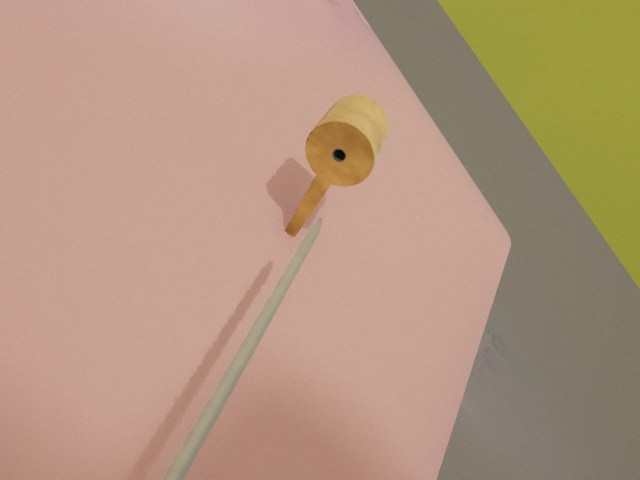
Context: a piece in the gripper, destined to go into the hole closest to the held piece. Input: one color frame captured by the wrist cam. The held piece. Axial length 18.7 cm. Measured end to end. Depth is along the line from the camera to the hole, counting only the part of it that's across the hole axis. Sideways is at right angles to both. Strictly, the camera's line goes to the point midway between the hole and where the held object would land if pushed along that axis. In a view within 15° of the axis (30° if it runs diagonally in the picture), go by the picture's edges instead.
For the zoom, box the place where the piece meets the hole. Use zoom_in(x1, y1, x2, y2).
zoom_in(250, 120, 400, 270)
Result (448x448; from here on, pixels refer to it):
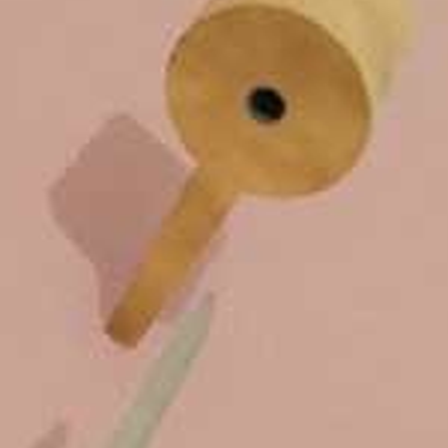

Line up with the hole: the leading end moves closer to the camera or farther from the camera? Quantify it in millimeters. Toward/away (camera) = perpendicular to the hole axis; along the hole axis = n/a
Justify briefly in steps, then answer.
Leading end at (211, 296), hole at (266, 105)
Gap along the axis ≈ 32.0 mm
Pushed straight in, it lands at (280, 175)
Its miss has a component of 52.6 px farther from the camera
Scale that way ≈ 6.34 px/mm
Offset = 52.6 / 6.34 = 8.3 mm
So: 8.3 mm closer

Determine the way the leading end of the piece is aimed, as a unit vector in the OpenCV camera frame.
[0.29, -0.55, 0.78]

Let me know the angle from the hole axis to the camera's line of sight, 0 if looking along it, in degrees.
30

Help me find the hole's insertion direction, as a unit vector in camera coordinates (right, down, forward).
[0.30, -0.56, 0.77]

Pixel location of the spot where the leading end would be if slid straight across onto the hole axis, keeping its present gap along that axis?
(192, 220)

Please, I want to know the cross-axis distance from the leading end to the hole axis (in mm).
10.6
